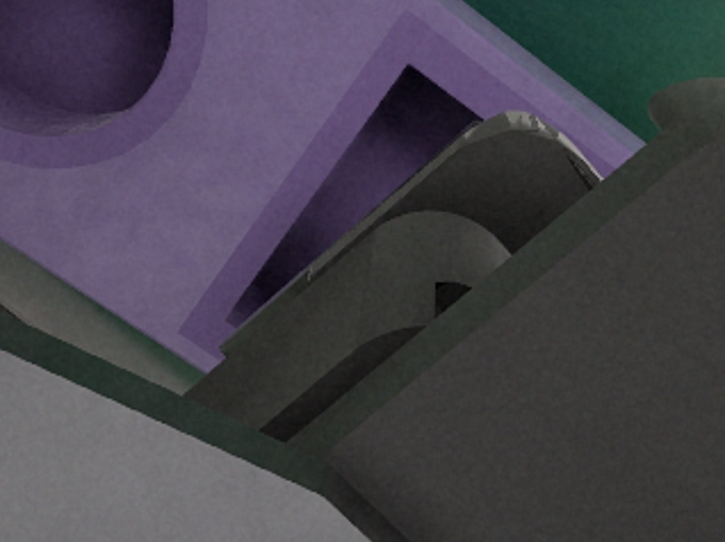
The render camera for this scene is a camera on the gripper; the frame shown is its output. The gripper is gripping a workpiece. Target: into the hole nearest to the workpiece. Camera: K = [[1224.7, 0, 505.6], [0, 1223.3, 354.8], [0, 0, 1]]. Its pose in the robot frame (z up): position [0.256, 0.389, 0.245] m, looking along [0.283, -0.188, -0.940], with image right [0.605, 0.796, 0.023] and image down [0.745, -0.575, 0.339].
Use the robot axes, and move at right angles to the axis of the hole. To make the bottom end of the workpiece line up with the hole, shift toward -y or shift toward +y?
-y

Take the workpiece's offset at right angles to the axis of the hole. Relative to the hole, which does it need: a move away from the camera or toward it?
toward

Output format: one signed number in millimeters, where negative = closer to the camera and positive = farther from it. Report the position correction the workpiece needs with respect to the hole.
-2.8

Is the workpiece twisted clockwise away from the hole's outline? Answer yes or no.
Yes

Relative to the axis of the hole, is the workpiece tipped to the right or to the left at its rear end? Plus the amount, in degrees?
right, 1 degree

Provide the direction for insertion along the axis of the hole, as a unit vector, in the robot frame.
[0.00, 0.00, -1.00]

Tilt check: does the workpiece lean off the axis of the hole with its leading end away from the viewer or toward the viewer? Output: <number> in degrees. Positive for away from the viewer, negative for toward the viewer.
-1

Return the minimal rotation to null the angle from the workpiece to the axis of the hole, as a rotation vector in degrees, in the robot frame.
[0, -2, 0]

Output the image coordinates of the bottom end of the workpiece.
(437, 329)

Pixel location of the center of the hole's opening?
(418, 271)

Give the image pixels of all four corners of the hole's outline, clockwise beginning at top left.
(408, 62), (617, 220), (428, 457), (223, 320)

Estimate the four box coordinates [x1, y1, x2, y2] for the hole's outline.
[223, 62, 617, 457]

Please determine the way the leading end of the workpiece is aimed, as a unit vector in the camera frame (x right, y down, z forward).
[-0.04, -0.37, 0.93]

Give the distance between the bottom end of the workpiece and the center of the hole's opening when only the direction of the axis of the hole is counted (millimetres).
21.0 mm

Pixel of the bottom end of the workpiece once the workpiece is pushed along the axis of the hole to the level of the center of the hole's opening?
(440, 289)

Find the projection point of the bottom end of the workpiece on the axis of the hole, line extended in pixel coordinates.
(412, 308)

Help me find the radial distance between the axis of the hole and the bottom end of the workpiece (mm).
5.0 mm
